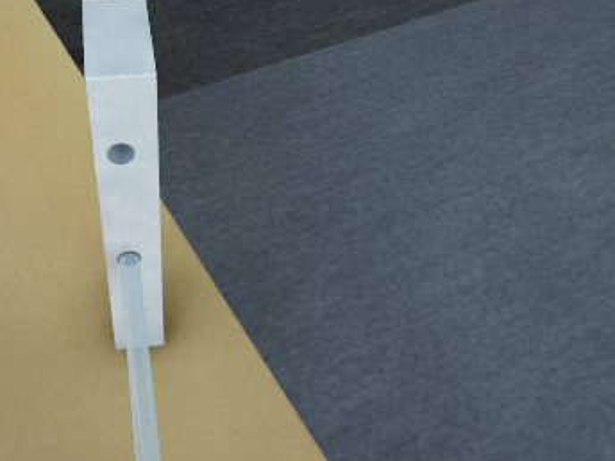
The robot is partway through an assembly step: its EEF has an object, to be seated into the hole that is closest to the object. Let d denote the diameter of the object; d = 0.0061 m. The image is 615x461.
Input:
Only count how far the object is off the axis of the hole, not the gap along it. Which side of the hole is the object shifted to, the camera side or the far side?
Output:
The camera side, 3.6 mm.
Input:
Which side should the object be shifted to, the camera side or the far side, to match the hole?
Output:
The far side, 3.6 mm.
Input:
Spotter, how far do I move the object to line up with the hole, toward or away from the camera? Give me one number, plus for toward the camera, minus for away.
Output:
-3.6 mm
